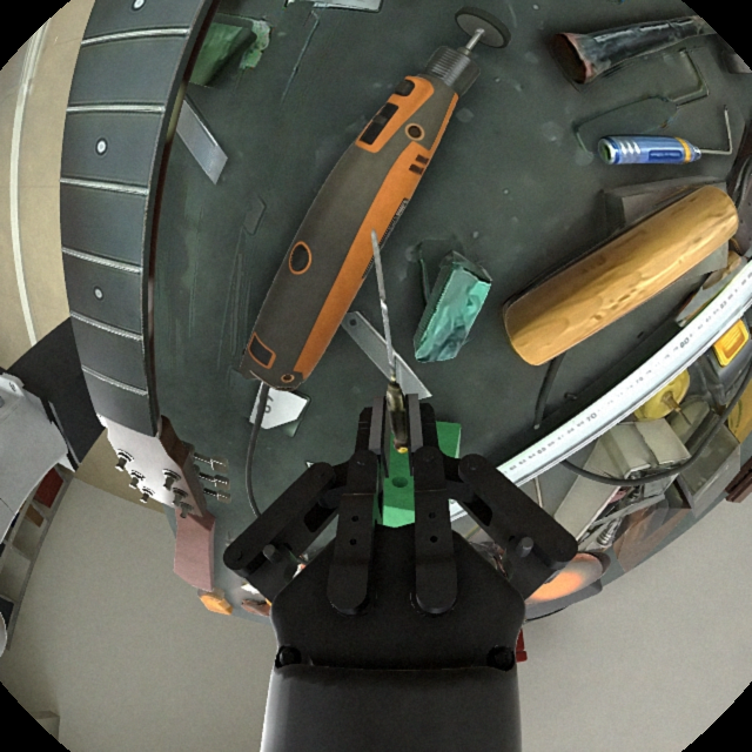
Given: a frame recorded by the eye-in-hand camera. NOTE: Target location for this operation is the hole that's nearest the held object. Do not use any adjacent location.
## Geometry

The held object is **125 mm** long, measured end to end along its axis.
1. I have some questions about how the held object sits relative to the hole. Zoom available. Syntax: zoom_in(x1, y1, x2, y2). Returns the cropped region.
zoom_in(330, 380, 450, 500)
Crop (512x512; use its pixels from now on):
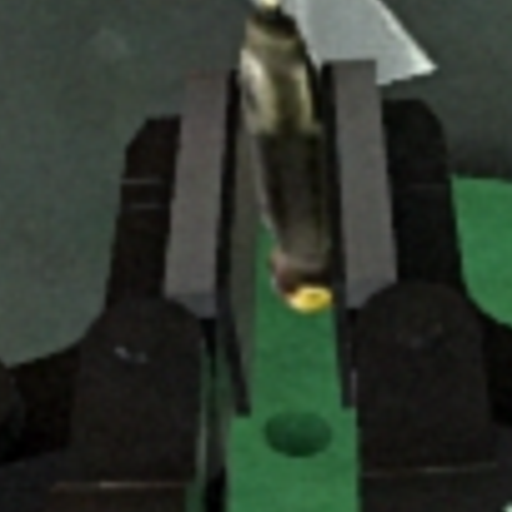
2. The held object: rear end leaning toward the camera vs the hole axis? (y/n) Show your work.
If it were straight, the held object would be seen about 42° from end-on
It's seen about 37° from end-on
Its rear end leans 42 - 37 = 5° toward the camera, so its leading end points away from the camera
Answer: Yes
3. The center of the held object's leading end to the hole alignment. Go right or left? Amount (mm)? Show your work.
Leading end at (307, 294), hole at (297, 433)
Gap along the axis ≈ 32.3 mm
Pushed straight in, it lands at (320, 431)
Its miss has a component of 23.0 px right
Scale that way ≈ 6.59 px/mm
Offset = 23.0 / 6.59 = 3.5 mm
Answer: Left, 3.5 mm
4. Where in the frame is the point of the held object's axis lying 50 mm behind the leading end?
(272, 23)
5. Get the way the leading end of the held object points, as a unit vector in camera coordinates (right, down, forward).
[0.13, 0.76, 0.64]
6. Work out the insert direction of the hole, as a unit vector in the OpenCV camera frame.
[0.12, 0.81, 0.58]
